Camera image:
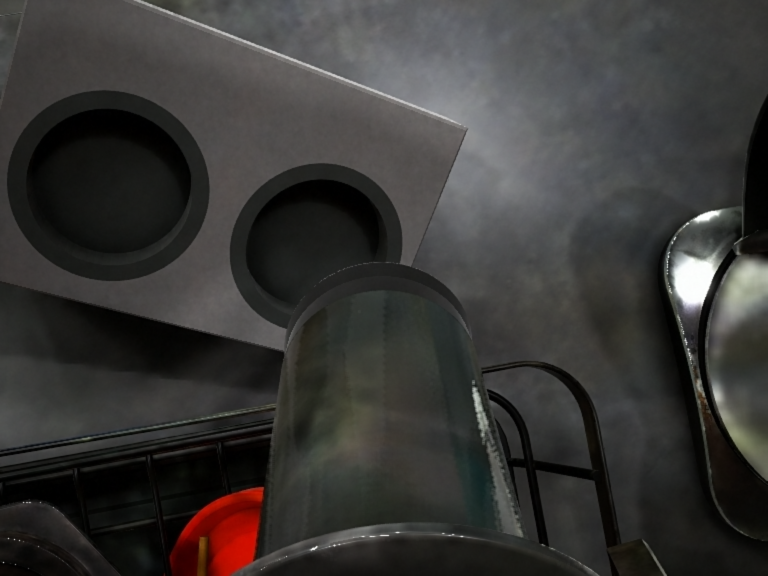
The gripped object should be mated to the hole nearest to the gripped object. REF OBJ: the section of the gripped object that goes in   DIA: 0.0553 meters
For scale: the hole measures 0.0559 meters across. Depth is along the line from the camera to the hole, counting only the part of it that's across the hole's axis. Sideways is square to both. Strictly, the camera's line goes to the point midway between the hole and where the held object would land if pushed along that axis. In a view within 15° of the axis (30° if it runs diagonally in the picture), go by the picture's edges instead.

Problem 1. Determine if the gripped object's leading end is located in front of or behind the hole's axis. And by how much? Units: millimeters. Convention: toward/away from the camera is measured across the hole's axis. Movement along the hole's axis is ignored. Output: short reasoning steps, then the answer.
Leading end at (378, 347), hole at (318, 251)
Gap along the axis ≈ 83.8 mm
Pushed straight in, it lands at (324, 256)
Its miss has a component of 7.8 px away from the viewer
Scale that way ≈ 2.43 px/mm
Offset = 7.8 / 2.43 = 3.2 mm
So: behind, 3.2 mm
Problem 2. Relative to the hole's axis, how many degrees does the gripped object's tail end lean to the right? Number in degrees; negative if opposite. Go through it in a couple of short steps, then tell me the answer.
Leading end at (378, 347)
50 mm back along its center line: (385, 452)
If it were straight, that would be at (430, 436)
The difference has a component of 47.3 px to the left
At about 4.26 px/mm, that's 47.3 / 4.26 = 11.1 mm
Its tail end leans asin(11.1 / 50) = 13° that way, so its leading end points to the right
So: -13
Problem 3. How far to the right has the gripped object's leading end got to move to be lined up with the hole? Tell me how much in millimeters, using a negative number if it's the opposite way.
-1.0
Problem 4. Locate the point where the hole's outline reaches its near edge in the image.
(282, 189)
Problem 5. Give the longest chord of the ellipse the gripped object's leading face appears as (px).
187 px
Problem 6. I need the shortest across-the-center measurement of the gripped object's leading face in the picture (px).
164 px
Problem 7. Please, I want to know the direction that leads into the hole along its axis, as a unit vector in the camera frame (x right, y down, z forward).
[-0.25, -0.35, 0.90]
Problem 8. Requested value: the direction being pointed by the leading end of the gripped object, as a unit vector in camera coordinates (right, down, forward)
[-0.04, -0.43, 0.90]
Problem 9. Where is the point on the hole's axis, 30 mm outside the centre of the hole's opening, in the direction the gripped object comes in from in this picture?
(333, 277)
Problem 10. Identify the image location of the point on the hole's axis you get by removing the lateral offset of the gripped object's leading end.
(370, 341)
